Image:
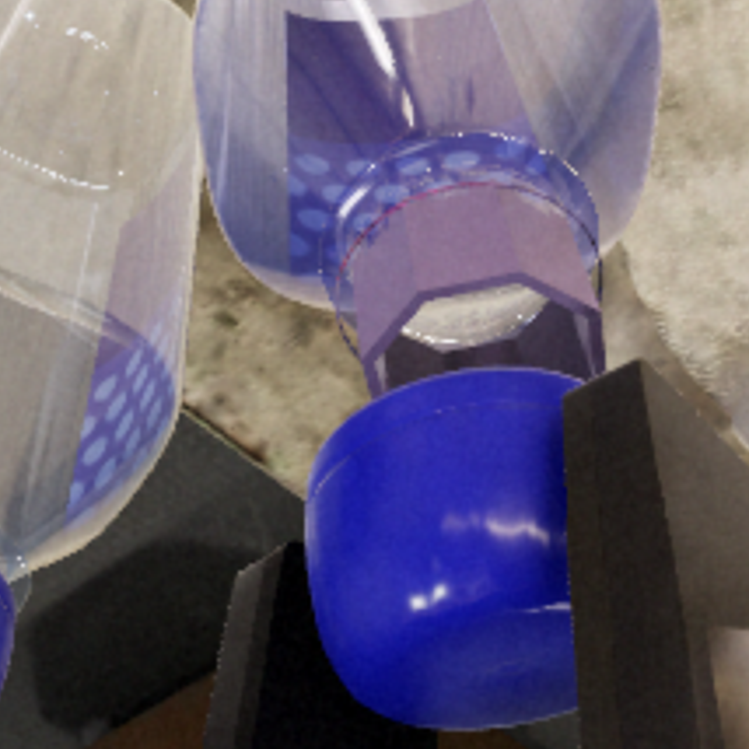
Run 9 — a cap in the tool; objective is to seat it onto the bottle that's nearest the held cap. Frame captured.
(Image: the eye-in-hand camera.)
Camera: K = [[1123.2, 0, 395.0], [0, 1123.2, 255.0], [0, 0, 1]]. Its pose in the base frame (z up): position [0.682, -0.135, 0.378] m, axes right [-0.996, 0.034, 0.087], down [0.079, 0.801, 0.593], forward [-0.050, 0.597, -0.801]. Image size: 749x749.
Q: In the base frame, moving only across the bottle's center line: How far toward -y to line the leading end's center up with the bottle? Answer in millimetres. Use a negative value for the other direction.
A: -0.5

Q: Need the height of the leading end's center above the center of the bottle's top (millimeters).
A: 12.4 mm

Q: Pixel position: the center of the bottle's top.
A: (486, 373)

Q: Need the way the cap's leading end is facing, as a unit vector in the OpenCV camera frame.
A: [-0.12, -0.73, 0.68]

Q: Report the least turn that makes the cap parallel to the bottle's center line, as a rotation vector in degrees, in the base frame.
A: [10, 2, 0]

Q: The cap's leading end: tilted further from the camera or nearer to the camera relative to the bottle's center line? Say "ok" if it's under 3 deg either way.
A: Nearer

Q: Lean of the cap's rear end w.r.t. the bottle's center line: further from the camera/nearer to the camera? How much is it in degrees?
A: Further, 11 deg

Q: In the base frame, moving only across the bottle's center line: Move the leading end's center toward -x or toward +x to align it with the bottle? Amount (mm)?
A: -x, 3.5 mm

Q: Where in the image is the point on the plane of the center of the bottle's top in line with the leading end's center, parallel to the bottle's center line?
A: (453, 372)

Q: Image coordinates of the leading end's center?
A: (470, 461)

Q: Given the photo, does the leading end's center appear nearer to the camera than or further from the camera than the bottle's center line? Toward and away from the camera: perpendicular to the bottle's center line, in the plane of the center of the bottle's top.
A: Nearer

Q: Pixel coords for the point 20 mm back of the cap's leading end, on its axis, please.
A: (510, 667)

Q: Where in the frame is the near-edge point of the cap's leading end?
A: (448, 364)

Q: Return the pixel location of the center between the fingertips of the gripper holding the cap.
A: (492, 534)

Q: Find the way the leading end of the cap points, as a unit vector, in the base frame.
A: [0.03, -0.18, -0.98]
